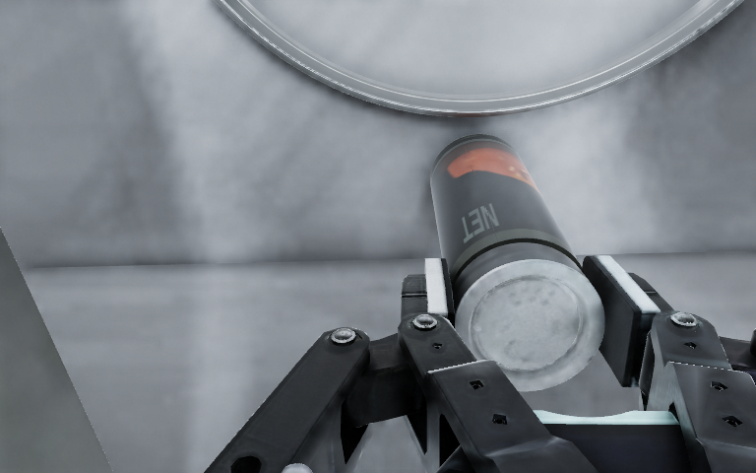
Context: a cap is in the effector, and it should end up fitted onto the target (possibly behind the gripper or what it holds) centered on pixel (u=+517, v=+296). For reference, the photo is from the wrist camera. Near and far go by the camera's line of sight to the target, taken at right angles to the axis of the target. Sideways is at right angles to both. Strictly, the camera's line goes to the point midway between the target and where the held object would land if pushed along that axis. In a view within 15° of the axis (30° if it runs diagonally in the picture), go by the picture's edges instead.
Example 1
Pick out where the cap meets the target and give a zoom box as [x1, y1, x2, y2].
[430, 170, 660, 400]
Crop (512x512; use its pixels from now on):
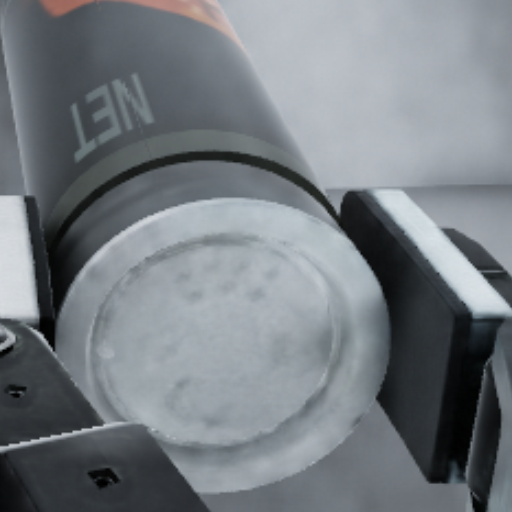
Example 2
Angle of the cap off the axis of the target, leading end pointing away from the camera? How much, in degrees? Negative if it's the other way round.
9
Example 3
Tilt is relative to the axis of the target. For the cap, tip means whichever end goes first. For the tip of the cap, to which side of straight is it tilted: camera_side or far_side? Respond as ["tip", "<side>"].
["tip", "far_side"]
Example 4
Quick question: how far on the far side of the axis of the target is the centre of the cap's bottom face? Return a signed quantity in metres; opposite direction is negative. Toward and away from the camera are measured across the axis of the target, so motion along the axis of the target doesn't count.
0.0003
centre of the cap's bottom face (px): (197, 304)
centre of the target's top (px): (194, 280)
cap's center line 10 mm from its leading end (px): (214, 343)
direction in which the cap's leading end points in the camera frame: [0.04, -0.36, 0.93]
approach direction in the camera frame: [0.03, -0.51, 0.86]
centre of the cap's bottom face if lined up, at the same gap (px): (201, 301)
